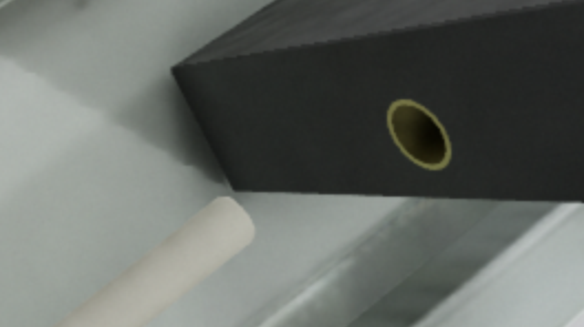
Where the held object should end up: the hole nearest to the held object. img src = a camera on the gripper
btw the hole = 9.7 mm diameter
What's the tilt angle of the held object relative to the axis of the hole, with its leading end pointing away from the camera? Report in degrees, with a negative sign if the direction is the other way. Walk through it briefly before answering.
Leading end at (238, 216)
10 mm back along its center line: (180, 262)
If it were straight, that would be at (180, 258)
The difference has a component of 2.6 px farther from the camera
At about 2.86 px/mm, that's 2.6 / 2.86 = 0.9 mm
Its rear end leans asin(0.9 / 10) = 5° that way, so its leading end points closer to the camera
So: -5
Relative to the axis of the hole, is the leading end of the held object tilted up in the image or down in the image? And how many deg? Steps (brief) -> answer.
Leading end at (238, 216)
10 mm back along its center line: (180, 262)
If it were straight, that would be at (180, 258)
The difference has a component of 3.2 px down in the image
At about 7.84 px/mm, that's 3.2 / 7.84 = 0.4 mm
Its rear end leans asin(0.4 / 10) = 2° that way, so its leading end points up in the image
So: Up, 2°
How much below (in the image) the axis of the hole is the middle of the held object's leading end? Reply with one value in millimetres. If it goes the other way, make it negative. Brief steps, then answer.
Leading end at (238, 216), hole at (418, 134)
Gap along the axis ≈ 29.7 mm
Pushed straight in, it lands at (399, 100)
Its miss has a component of 38.5 px up in the image
Scale that way ≈ 7.29 px/mm
Offset = 38.5 / 7.29 = 5.3 mm
So: -5.3
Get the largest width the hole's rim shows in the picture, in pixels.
69 px
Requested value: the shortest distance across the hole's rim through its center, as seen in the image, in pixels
40 px
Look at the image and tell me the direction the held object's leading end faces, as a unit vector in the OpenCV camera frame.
[0.78, -0.59, 0.21]
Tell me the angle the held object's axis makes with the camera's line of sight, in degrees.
70°
